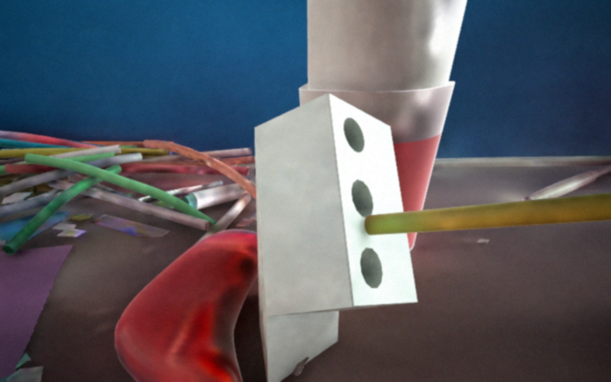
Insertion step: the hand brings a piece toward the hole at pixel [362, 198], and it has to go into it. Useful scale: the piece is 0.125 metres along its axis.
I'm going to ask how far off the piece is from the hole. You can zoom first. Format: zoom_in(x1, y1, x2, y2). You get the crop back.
zoom_in(280, 170, 440, 330)
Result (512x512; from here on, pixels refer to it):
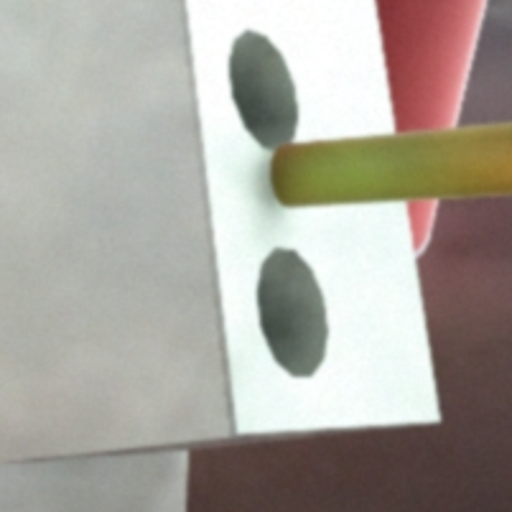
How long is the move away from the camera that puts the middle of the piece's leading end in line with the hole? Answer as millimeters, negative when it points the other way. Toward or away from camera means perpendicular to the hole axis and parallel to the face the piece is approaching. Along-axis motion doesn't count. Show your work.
Leading end at [286, 176], hole at [264, 90]
Gap along the axis ≈ 0.6 mm
Pushed straight in, it lands at [280, 177]
Its miss has a component of 6.6 px towards the camera
Scale that way ≈ 5.44 px/mm
Offset = 6.6 / 5.44 = 1.2 mm
Answer: +1.2
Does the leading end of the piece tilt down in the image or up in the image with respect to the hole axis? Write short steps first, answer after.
Leading end at [286, 176]
20 mm back along its center line: [497, 159]
If it were straight, that would be at [490, 128]
The difference has a component of 31.6 px down in the image
At about 12.1 px/mm, that's 31.6 / 12.1 = 2.6 mm
Its back end leans asin(2.6 / 20) = 7° that way, so its leading end points up in the image
Answer: up
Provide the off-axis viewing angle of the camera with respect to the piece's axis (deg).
60 degrees
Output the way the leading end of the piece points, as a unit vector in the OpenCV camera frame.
[-0.79, 0.12, 0.60]
